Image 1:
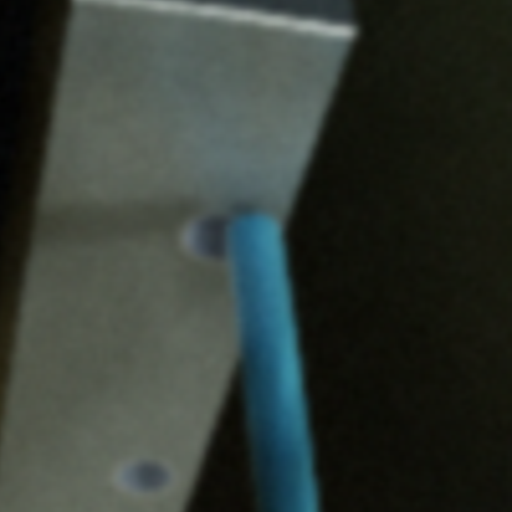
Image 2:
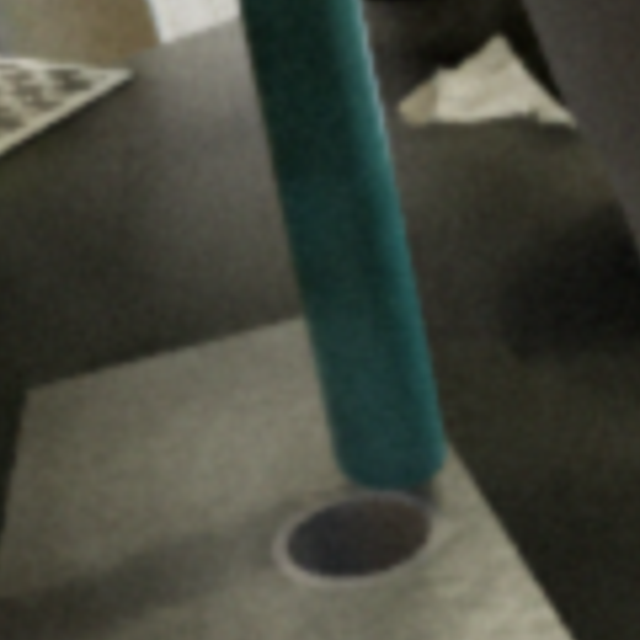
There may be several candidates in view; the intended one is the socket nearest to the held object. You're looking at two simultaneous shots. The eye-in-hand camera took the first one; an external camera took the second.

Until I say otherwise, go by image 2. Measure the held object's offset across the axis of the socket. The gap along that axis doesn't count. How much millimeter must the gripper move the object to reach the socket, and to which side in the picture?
3.2 mm to the left

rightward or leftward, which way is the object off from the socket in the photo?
rightward

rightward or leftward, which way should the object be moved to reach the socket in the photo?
leftward

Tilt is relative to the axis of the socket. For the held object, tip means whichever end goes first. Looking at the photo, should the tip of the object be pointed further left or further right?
It should be pointed further right.

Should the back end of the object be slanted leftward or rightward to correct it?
It should be slanted leftward.

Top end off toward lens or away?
toward

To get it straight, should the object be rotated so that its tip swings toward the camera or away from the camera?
Toward the camera

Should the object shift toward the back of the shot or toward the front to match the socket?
Toward the front
